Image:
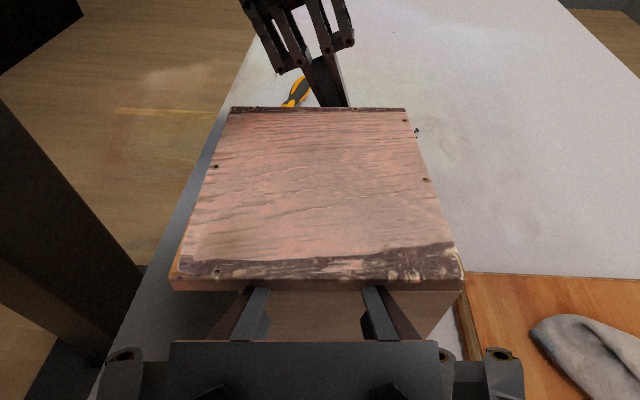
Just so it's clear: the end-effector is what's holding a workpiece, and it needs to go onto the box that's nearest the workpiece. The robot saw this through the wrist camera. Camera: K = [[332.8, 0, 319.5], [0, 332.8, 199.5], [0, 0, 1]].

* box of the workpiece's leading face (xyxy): [173, 118, 461, 292]
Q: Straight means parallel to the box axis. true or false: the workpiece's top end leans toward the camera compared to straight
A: false
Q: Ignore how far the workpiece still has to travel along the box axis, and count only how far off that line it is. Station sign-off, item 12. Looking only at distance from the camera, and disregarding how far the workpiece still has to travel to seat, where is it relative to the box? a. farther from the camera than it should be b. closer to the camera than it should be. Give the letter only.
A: b
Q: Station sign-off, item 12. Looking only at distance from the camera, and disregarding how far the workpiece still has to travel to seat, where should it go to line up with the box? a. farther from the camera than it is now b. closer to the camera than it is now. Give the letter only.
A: a
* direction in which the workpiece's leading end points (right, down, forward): [-0.01, 0.71, 0.70]
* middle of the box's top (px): [344, 195]
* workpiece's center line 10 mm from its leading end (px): [318, 172]
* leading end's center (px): [317, 183]
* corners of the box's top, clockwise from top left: [264, 131], [415, 132], [463, 292], [237, 291]
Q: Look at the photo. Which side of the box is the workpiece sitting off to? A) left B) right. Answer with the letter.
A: A
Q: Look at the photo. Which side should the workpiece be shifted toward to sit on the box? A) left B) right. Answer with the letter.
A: B
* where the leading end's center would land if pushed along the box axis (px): [317, 216]
